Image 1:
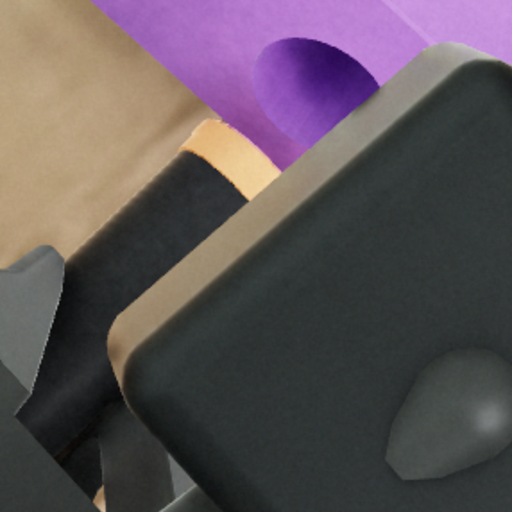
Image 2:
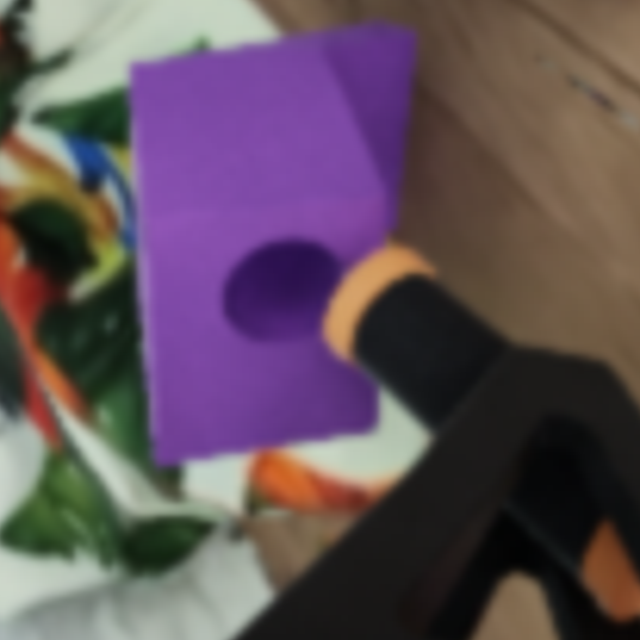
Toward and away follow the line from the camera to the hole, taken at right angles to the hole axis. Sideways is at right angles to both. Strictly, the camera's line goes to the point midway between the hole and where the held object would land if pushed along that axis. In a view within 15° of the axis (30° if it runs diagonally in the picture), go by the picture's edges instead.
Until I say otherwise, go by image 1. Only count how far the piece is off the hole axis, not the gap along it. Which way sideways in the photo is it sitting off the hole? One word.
left
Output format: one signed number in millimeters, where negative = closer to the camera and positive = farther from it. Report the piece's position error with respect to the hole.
12.4
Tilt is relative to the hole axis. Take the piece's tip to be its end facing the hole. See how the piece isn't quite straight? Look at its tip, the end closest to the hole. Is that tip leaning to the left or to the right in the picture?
Right
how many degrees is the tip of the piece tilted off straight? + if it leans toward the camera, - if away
+26°
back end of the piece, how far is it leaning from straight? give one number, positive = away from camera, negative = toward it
+26°
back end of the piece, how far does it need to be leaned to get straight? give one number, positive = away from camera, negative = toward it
-26°
